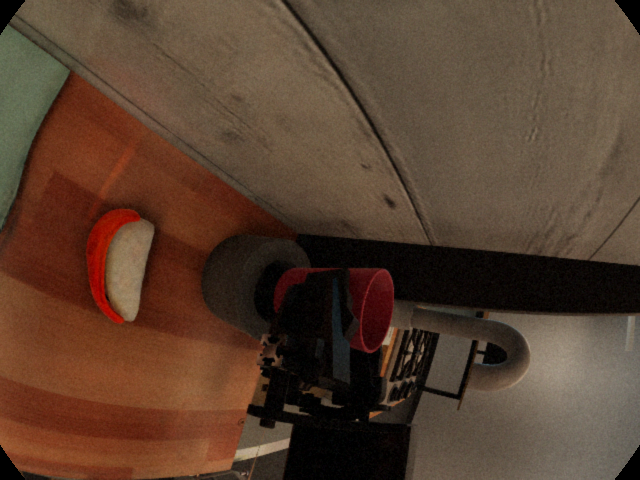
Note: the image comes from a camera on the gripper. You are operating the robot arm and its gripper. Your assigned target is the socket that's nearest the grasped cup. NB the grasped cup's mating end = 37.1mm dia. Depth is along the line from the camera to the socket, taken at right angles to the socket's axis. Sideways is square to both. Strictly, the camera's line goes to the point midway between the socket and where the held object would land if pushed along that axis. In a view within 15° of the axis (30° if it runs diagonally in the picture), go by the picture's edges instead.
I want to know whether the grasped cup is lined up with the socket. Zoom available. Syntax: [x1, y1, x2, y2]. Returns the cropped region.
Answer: [190, 180, 410, 400]
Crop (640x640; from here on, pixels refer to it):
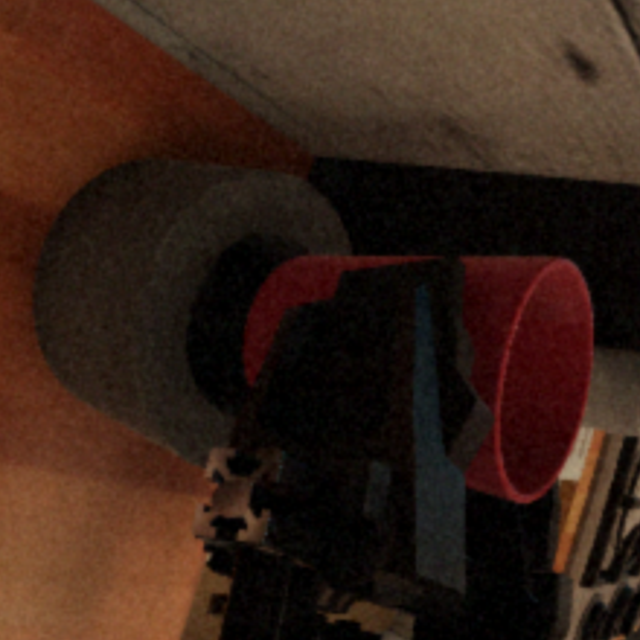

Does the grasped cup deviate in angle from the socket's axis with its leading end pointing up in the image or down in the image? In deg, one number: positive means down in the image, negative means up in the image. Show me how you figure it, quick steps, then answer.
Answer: Leading end at [299, 337]
50 mm back along its center line: [526, 378]
If it were straight, that would be at [520, 397]
The difference has a component of 20.4 px up in the image
At about 5.96 px/mm, that's 20.4 / 5.96 = 3.4 mm
Its tail end leans asin(3.4 / 50) = 4° that way, so its leading end points down in the image
So: 4

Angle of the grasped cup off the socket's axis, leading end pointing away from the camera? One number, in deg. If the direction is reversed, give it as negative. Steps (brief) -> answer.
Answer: If it were straight, the grasped cup would be seen about 49° from end-on
It's seen about 50° from end-on
Its tail end leans 50 - 49 = 1° away from the camera, so its leading end points towards the camera
So: -1
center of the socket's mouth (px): [261, 325]
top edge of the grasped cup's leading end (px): [318, 257]
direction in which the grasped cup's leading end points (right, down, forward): [-0.82, -0.02, 0.58]
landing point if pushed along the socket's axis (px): [255, 324]
